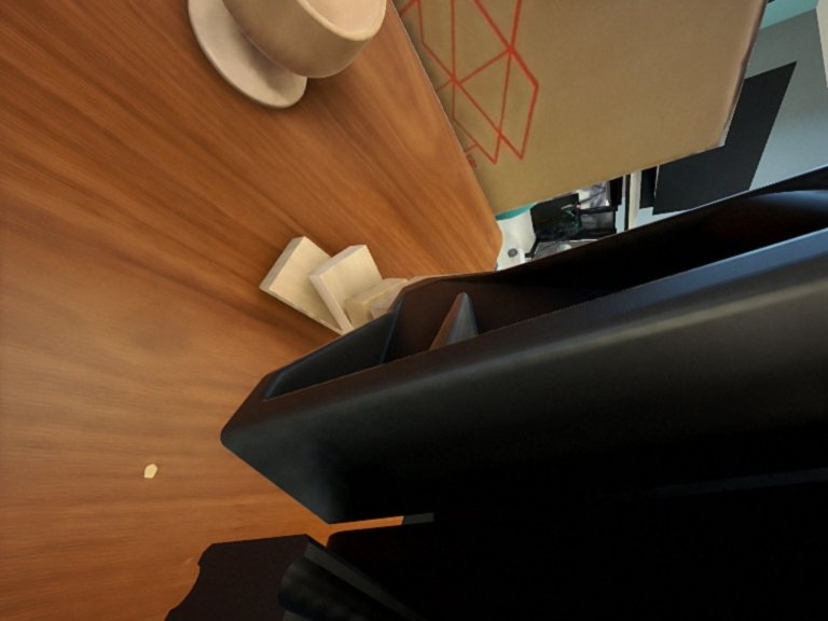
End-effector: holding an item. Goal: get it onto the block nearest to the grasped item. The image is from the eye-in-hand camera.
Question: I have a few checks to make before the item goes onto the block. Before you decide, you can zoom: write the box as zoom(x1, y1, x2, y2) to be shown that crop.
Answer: zoom(310, 240, 450, 380)
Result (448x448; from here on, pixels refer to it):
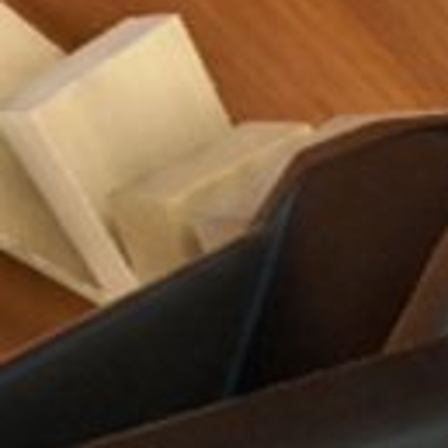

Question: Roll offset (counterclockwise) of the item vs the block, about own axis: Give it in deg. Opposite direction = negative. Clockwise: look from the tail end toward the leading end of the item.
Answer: 5

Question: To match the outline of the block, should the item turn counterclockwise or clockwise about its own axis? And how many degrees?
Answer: Clockwise, 5 deg

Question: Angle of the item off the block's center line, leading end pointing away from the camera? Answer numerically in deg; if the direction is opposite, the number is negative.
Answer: 7

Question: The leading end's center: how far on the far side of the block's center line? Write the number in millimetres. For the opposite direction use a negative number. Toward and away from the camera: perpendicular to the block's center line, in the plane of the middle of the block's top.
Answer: 0

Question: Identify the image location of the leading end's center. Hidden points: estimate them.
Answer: [306, 253]

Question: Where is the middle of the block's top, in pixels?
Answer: [271, 248]

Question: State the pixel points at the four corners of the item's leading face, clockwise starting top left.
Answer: [183, 214], [336, 113], [403, 284], [274, 397]

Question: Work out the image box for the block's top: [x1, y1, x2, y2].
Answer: [164, 120, 354, 383]

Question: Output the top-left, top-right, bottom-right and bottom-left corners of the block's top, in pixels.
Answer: [164, 203], [313, 120], [354, 283], [227, 383]

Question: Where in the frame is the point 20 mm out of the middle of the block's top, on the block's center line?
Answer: [374, 268]

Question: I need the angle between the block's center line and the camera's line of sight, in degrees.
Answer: 44 deg

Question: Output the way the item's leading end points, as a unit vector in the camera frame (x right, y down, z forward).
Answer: [-0.64, -0.08, 0.76]

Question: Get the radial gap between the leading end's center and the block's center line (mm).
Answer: 0 mm

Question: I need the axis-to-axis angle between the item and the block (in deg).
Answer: 7 deg
